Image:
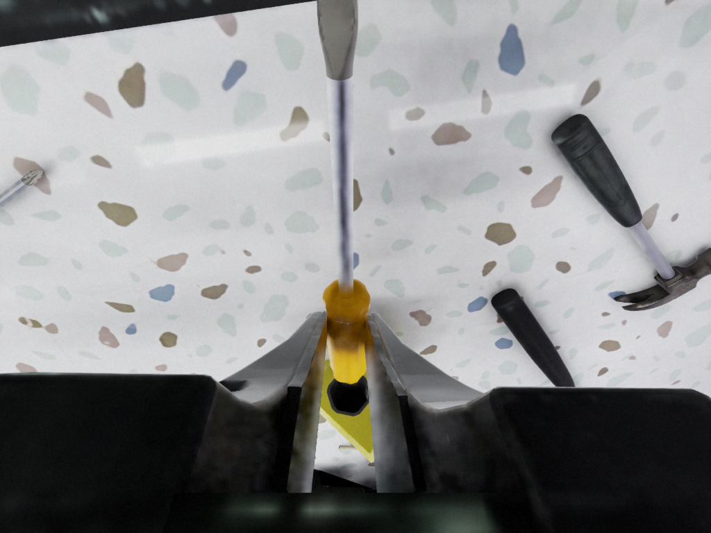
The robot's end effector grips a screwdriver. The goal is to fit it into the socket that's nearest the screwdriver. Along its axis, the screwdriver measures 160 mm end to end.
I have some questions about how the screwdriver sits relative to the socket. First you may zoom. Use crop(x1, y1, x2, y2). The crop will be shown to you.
crop(280, 300, 450, 470)
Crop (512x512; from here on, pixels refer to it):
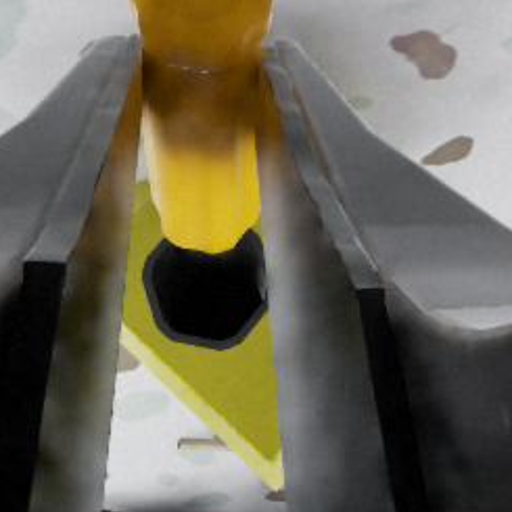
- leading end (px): (206, 205)
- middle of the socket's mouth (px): (208, 280)
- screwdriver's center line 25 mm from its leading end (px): (205, 139)
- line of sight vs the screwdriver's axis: 22°
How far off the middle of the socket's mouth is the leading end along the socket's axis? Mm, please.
Can't tell exactly when looking along the axis: probably 15 to 38 mm. A side view would settle it.
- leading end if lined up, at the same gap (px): (194, 227)
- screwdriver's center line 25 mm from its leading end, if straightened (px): (194, 151)
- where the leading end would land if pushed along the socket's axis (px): (219, 261)
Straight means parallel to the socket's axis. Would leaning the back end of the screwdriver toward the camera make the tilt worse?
No
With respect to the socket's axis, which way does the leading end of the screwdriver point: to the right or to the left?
left
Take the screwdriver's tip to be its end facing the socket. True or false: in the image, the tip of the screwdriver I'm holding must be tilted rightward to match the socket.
True
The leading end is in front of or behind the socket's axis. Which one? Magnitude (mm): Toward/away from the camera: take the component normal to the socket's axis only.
behind, 3 mm
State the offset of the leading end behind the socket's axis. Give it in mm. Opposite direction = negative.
3
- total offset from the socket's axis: 4 mm
